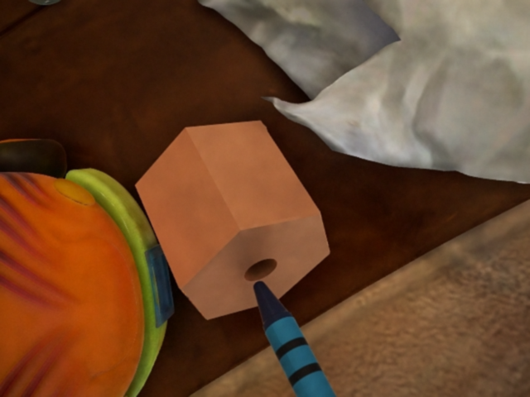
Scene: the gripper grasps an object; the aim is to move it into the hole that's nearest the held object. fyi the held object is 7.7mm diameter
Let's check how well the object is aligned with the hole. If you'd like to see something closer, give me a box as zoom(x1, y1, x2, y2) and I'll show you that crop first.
zoom(160, 207, 350, 397)
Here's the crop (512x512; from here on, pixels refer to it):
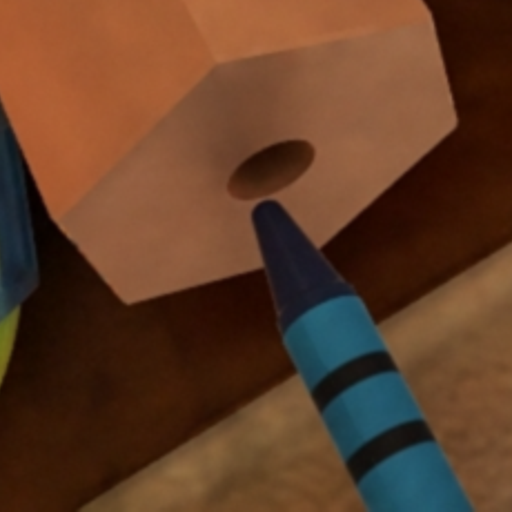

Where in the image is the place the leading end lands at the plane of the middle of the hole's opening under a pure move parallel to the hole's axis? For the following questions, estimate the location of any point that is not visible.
(250, 182)

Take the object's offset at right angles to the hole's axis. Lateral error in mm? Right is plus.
-2 mm

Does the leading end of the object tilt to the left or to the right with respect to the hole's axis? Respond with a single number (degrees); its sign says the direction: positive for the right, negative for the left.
0

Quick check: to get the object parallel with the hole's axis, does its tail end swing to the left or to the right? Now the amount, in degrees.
0°

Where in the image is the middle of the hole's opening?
(271, 170)

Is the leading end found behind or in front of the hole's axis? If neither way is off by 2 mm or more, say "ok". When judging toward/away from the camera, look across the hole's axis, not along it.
ok

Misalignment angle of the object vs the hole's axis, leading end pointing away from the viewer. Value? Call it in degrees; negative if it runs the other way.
-1

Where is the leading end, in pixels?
(262, 204)

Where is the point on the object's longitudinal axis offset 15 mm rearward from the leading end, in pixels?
(335, 346)

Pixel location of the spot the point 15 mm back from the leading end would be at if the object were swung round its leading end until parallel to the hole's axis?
(335, 344)

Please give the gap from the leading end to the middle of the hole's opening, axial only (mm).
2 mm
